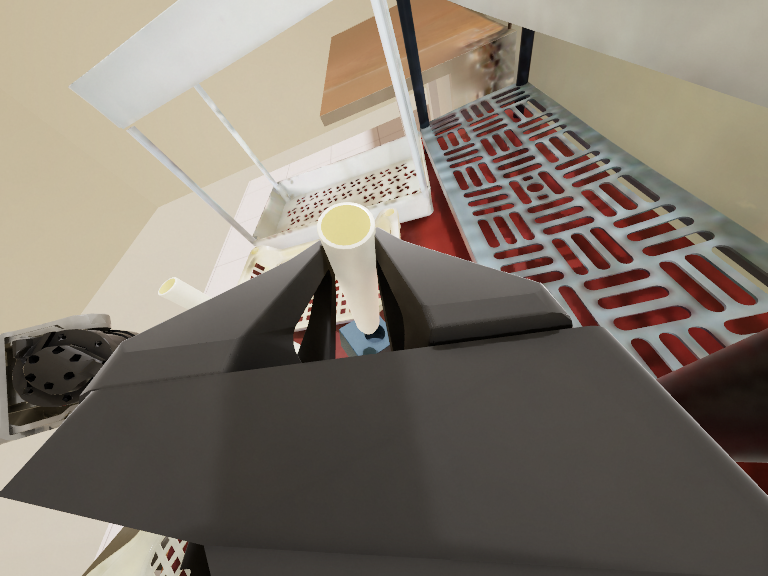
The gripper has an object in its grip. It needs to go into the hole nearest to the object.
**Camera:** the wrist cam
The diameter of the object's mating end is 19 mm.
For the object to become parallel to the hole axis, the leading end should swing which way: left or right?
left
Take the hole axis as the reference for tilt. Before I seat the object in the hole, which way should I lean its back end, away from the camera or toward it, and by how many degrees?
Away from the camera, by 15 degrees.
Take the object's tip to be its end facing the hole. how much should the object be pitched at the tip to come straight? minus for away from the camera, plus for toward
+15°
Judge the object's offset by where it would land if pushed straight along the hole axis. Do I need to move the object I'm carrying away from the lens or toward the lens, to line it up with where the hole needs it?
I need to move it away from the lens.
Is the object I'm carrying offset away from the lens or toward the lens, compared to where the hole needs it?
It's offset toward the lens.
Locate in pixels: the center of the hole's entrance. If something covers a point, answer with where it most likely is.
[374, 332]
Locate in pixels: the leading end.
[368, 325]
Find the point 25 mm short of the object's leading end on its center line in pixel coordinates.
[367, 318]
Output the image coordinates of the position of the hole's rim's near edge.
[373, 342]
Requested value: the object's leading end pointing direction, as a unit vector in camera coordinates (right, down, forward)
[0.00, 0.39, 0.92]
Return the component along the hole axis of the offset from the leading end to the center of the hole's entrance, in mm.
28
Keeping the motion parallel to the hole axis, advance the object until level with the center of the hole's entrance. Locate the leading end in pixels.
[368, 339]
